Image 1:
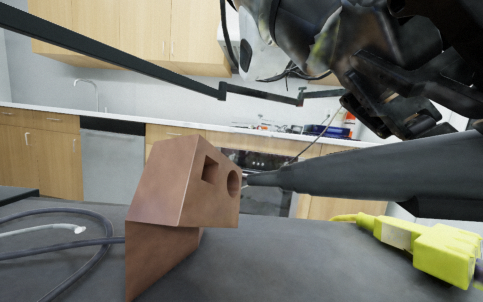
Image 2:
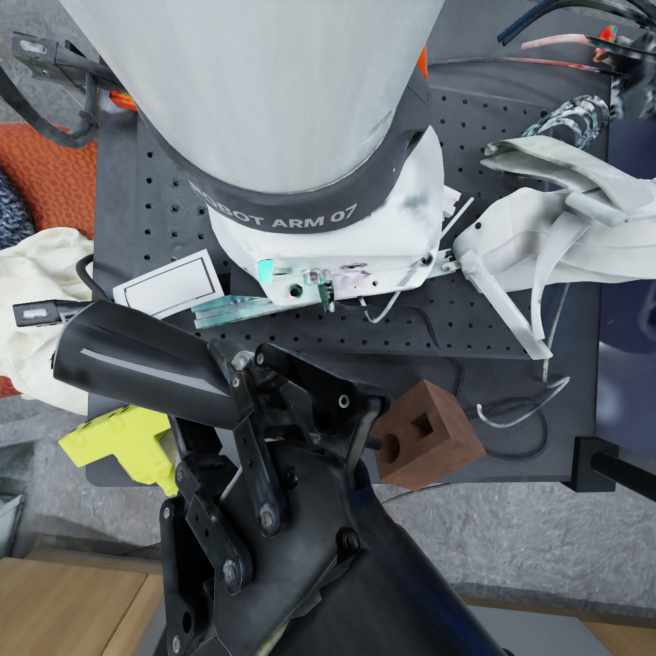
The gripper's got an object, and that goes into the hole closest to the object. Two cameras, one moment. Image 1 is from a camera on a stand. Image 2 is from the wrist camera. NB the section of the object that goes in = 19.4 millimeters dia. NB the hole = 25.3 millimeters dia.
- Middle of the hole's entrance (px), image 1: (233, 183)
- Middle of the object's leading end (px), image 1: (248, 180)
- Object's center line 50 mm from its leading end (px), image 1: (310, 176)
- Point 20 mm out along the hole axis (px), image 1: (253, 183)
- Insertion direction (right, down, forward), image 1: [-0.91, 0.10, 0.39]
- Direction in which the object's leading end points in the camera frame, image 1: [-0.92, 0.12, 0.38]
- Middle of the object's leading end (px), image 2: (378, 444)
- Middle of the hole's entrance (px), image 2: (389, 448)
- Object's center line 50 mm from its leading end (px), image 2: (330, 427)
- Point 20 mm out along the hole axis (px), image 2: (372, 441)
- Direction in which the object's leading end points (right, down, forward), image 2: [0.81, 0.43, 0.39]
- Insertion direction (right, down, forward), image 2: [0.81, 0.45, 0.37]
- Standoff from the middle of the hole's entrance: 16.0 mm
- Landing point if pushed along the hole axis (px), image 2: (391, 449)
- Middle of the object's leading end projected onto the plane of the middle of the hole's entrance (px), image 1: (232, 180)
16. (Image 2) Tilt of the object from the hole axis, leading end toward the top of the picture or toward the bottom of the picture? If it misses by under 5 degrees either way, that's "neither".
neither
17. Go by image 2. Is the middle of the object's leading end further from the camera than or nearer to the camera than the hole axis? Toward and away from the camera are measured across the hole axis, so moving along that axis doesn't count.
Nearer
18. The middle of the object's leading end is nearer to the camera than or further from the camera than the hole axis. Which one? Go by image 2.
Nearer
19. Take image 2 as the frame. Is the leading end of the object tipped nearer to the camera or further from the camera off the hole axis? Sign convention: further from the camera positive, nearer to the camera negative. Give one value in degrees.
1
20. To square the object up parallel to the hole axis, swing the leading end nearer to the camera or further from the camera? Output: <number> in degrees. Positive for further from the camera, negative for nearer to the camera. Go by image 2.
-1
